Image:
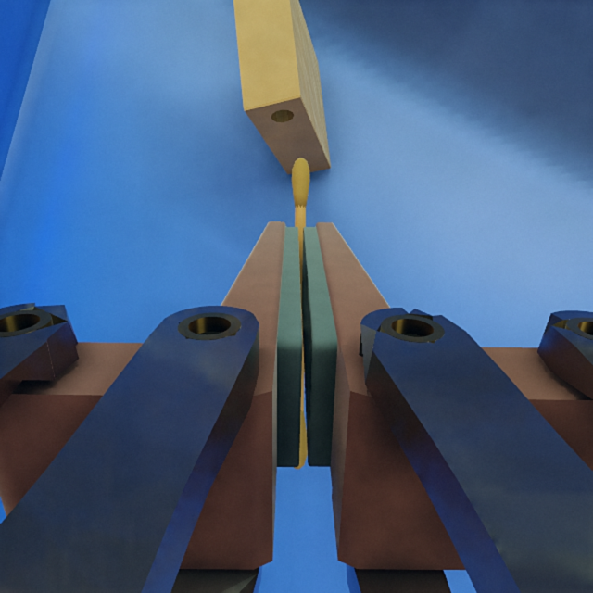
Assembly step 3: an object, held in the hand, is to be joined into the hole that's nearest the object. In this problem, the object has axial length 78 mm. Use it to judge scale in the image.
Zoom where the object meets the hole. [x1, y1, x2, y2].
[170, 100, 390, 320]
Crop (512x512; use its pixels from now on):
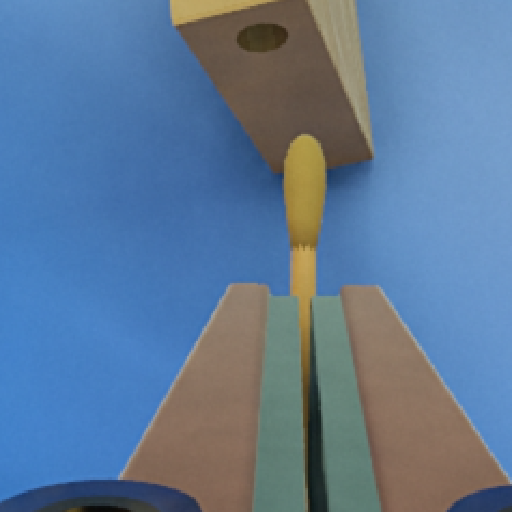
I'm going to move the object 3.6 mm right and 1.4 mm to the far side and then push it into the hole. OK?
No. That move goes the wrong way. Swing the object's tail end 6.7° right, pivoting on its leading end. Move the object 3.6 mm left and 1.4 mm to the far side. Then guide it straight in.
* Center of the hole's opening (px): (262, 37)
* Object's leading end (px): (305, 137)
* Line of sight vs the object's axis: 64.5°
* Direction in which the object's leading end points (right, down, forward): [0.01, -0.99, 0.15]
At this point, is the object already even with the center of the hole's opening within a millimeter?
No
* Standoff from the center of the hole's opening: 13.5 mm
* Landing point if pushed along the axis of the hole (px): (293, 27)
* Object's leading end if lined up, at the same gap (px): (274, 146)
